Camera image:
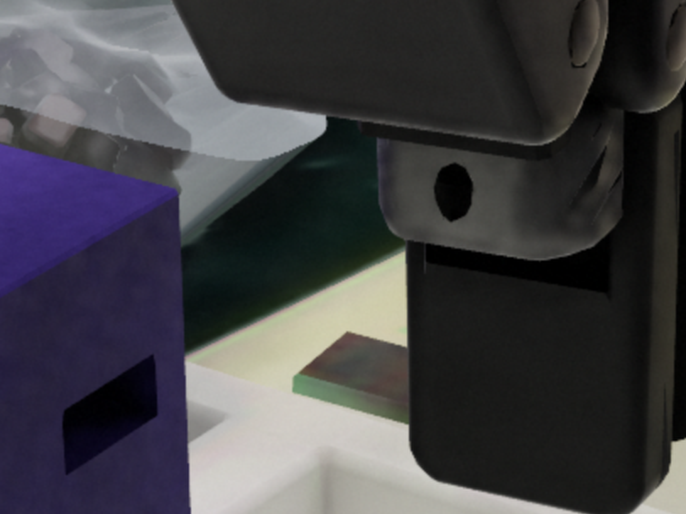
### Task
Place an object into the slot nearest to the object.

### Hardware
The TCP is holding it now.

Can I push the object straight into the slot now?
Not yet. Tilt the object's rear end 5 degrees closer to the camera, pivoting on its leading end. Shift the object 11 mm down in the image and 5 mm farther from the camera. Then slide it straight in.

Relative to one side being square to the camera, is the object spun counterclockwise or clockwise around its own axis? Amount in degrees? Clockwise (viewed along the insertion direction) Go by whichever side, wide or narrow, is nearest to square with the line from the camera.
32 degrees counterclockwise
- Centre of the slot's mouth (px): (110, 413)
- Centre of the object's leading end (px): (319, 360)
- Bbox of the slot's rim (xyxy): [61, 352, 157, 476]
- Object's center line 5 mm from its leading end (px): (366, 373)
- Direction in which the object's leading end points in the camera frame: [-0.81, -0.25, 0.54]
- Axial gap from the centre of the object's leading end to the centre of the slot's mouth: 24 mm
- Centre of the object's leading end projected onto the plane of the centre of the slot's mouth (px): (116, 302)
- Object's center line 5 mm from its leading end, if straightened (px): (364, 373)
